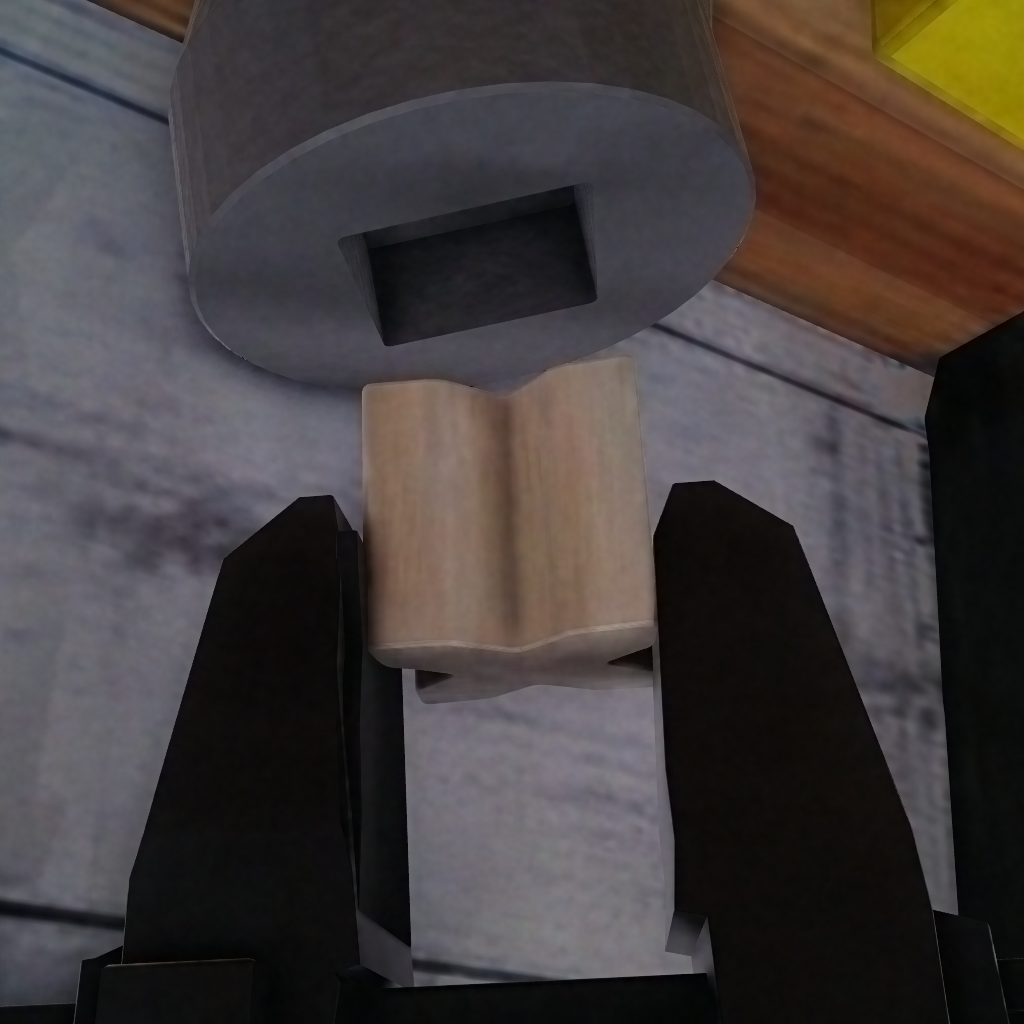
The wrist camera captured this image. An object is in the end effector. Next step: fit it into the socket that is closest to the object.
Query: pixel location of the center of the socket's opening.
[478, 272]
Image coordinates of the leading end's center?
[514, 423]
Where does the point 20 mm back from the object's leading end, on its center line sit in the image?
[524, 622]
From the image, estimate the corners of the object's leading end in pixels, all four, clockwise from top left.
[358, 381], [634, 351], [645, 459], [418, 481]
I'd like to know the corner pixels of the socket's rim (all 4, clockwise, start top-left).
[334, 237], [592, 181], [598, 302], [385, 347]
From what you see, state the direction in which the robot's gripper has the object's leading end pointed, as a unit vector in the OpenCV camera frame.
[-0.05, -0.94, 0.34]
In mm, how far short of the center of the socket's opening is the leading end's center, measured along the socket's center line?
26.6 mm
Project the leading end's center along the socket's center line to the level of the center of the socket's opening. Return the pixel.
[466, 189]
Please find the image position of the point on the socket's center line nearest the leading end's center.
[520, 481]
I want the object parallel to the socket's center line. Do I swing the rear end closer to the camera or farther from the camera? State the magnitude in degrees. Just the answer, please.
farther, 3°
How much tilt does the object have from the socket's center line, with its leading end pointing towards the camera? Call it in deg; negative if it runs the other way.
-3
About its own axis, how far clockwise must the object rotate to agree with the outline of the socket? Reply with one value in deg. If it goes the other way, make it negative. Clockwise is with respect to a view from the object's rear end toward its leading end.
3
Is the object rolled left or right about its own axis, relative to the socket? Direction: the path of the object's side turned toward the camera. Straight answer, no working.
left
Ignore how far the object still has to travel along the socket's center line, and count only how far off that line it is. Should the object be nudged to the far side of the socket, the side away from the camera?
Yes
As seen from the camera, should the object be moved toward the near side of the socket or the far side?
far
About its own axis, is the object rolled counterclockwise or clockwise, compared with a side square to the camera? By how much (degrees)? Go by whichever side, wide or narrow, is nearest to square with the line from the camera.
counterclockwise, 7°
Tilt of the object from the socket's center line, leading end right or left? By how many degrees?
right, 8°
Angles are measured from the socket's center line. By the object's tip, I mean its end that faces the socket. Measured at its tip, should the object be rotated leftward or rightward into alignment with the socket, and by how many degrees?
Leftward, 8°
